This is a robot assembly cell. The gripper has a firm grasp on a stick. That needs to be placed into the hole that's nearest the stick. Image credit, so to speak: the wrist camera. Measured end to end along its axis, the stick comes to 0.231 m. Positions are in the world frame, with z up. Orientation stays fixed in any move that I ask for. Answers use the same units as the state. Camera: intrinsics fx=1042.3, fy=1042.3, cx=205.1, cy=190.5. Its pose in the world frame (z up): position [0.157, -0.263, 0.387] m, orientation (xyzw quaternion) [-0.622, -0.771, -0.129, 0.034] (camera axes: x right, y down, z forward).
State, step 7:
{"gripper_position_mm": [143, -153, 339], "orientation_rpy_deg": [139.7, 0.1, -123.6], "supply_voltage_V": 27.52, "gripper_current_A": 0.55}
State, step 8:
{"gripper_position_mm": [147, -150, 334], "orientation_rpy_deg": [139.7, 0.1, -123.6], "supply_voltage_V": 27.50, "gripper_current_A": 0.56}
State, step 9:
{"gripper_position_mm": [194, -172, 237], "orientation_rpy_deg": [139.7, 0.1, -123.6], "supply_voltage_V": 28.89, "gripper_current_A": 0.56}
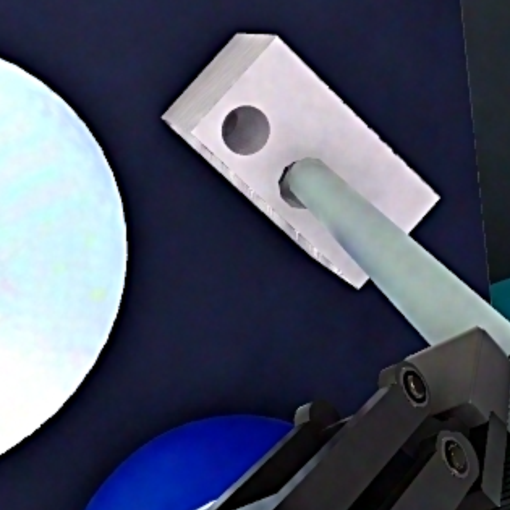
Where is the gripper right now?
[194, -172, 237]
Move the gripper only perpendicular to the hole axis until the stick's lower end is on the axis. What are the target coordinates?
[197, -171, 237]
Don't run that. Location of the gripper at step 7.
[143, -153, 339]
